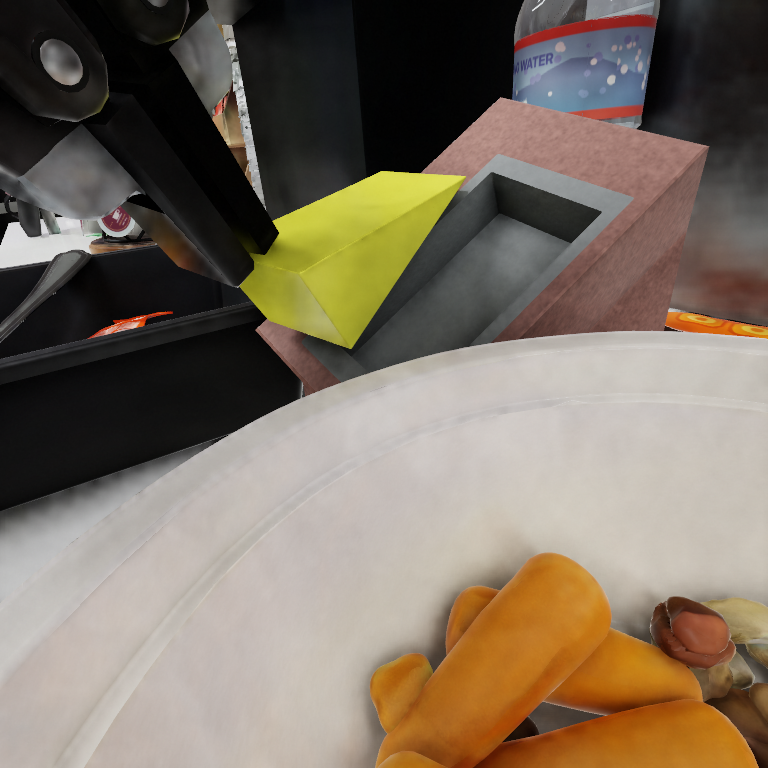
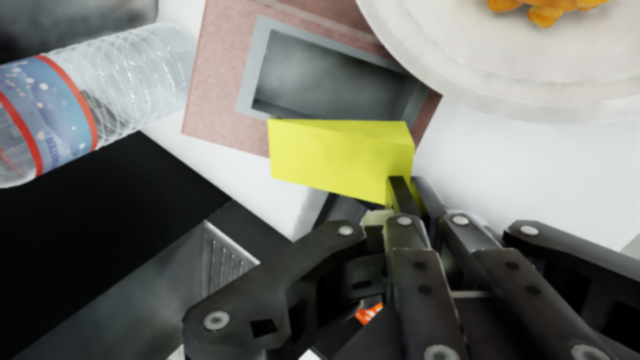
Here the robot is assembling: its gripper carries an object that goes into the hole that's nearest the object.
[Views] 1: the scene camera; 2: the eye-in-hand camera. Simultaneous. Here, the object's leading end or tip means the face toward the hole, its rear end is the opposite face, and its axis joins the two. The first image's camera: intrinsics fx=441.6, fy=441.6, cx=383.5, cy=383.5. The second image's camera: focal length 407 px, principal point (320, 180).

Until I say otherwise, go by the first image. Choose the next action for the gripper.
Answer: Swing the object's rear end 2° left, pivoting on its leading end. Roll it 18° clockwise, as seen from its rear end. Shift the object 17.3 mm right and 17.6 mm closer to the camera. Then slide it straight in.
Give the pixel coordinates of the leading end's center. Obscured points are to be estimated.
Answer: (368, 248)
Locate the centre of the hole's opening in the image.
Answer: (453, 276)
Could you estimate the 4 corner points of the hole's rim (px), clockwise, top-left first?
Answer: (324, 332), (491, 170), (602, 211), (406, 407)
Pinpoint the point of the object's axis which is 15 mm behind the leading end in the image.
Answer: (347, 204)
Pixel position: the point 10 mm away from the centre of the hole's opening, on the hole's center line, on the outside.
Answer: (444, 248)
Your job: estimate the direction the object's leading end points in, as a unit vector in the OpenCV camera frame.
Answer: [0.33, 0.50, 0.80]
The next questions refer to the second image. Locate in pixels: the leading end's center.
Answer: (335, 150)
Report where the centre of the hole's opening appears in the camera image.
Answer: (333, 94)
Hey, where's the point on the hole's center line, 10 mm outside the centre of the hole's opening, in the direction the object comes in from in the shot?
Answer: (335, 101)
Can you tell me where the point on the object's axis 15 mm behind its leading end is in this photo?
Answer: (335, 165)
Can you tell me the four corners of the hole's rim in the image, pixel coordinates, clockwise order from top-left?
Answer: (271, 28), (419, 79), (386, 150), (250, 108)
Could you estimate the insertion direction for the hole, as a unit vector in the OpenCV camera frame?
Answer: [-0.04, -0.49, 0.87]
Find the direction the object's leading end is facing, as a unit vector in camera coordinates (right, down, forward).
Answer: [0.02, -0.48, 0.87]
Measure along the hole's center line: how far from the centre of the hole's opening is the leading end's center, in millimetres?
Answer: 5.9 mm
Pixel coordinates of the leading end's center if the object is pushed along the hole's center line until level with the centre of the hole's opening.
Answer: (334, 145)
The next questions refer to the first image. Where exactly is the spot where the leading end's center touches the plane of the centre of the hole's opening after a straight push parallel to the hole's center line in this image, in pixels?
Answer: (376, 263)
